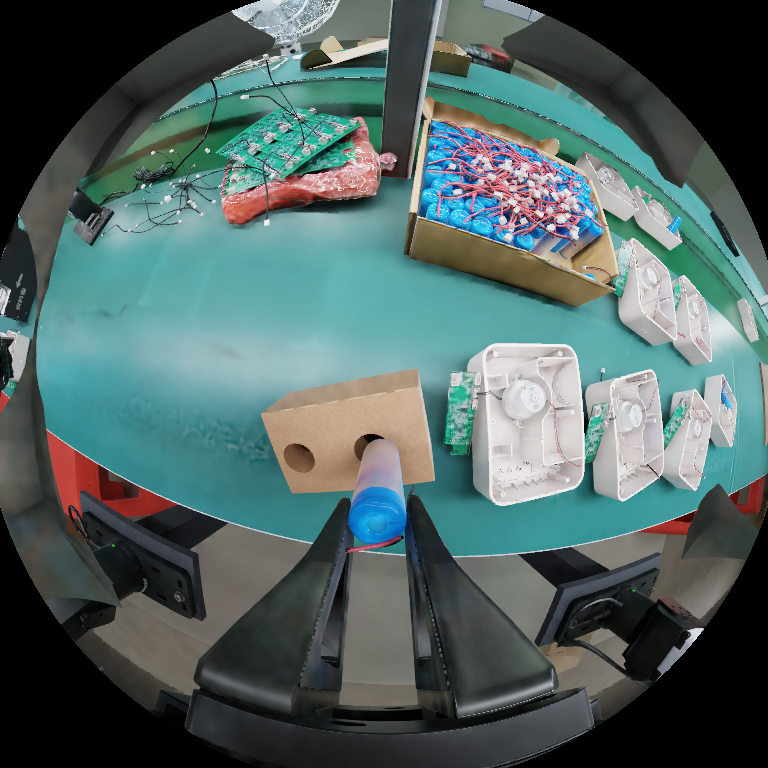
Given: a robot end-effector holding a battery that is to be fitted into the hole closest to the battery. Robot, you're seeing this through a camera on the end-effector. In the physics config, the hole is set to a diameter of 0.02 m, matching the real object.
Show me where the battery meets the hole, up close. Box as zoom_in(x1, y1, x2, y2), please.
zoom_in(300, 420, 480, 600)
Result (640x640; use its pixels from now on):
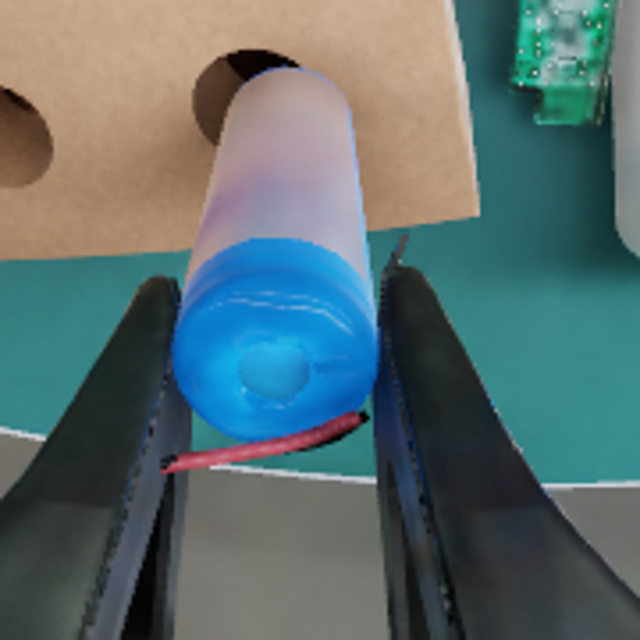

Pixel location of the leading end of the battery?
(289, 123)

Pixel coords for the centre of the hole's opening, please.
(257, 108)

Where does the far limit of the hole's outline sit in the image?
(243, 161)

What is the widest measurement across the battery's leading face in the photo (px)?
124 px

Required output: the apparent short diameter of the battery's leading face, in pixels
115 px

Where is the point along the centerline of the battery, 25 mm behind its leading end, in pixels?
(285, 190)

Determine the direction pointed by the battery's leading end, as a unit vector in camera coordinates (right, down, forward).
[0.01, -0.09, 1.00]

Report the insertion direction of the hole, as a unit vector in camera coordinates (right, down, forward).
[0.11, -0.27, 0.96]

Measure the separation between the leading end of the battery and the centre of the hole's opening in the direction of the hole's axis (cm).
0.33 cm

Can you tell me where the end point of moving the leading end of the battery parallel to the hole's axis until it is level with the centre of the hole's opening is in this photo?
(291, 112)

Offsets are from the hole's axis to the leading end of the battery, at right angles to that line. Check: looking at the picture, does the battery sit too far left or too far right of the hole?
Too far right

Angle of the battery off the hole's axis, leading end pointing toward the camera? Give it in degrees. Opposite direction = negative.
-12
